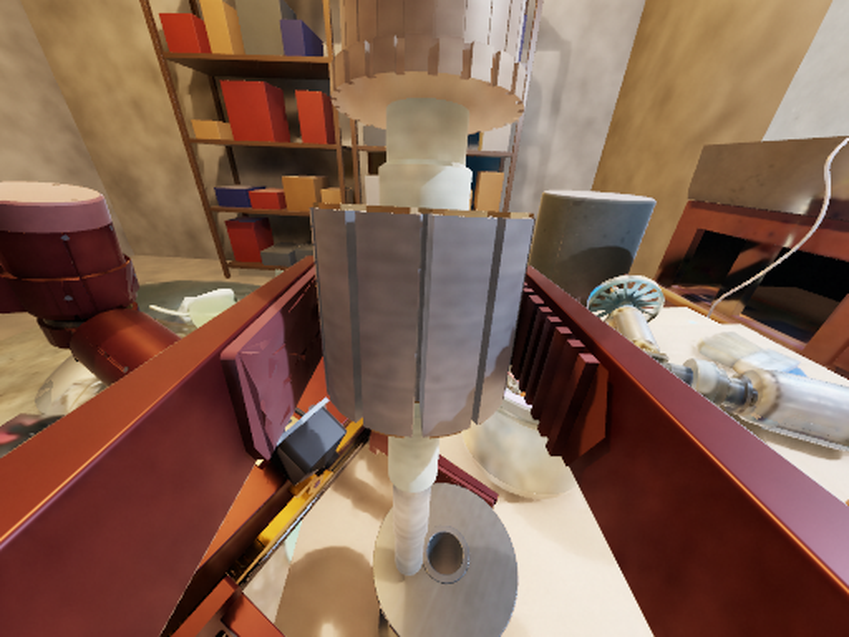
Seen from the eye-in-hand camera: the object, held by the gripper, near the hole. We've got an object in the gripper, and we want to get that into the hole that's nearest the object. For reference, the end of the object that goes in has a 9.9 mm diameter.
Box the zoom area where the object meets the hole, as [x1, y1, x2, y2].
[310, 450, 490, 630]
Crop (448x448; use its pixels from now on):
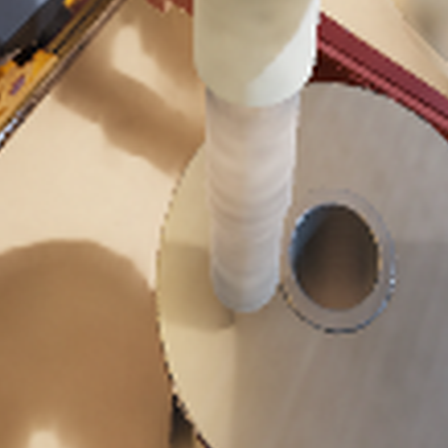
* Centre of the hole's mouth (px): [334, 253]
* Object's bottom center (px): [244, 276]
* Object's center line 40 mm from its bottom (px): [253, 80]
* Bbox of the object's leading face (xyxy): [211, 239, 278, 316]
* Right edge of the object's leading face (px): [278, 281]
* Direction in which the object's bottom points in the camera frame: [-0.05, 0.93, 0.36]
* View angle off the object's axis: 29 deg
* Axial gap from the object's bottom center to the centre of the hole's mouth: 0.4 cm
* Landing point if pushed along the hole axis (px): [244, 287]
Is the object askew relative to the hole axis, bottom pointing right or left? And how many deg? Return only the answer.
0 deg
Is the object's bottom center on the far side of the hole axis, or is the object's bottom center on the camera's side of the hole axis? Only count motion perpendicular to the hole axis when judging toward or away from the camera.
Camera's side
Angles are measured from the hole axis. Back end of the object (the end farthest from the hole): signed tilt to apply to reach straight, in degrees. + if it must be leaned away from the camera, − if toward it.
-7°
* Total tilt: 7 deg
